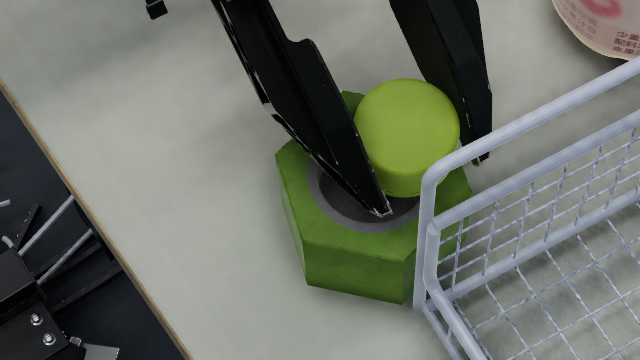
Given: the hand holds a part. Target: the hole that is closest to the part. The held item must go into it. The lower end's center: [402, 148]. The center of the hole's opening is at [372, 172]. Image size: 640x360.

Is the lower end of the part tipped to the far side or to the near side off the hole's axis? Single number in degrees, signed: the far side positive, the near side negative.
7

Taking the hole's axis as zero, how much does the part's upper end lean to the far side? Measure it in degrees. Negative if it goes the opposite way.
-7

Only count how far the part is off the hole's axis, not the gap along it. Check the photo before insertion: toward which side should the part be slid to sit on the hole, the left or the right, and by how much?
The left, 8 mm

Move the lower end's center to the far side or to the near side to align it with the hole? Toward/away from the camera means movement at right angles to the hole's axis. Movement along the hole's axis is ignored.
Near side

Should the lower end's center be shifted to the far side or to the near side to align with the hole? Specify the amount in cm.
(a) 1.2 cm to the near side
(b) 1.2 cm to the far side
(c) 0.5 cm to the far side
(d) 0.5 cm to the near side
d

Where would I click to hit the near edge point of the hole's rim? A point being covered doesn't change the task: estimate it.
[371, 223]

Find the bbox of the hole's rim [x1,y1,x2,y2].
[317, 124, 428, 222]

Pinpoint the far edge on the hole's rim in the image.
[373, 124]

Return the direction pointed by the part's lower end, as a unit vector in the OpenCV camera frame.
[-0.01, 0.33, 0.94]

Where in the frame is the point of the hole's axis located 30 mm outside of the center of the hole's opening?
[372, 120]

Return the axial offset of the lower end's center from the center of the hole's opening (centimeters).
0.5 cm

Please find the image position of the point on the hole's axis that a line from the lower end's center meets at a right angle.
[372, 164]

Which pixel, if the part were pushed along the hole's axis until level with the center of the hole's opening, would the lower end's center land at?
[402, 157]
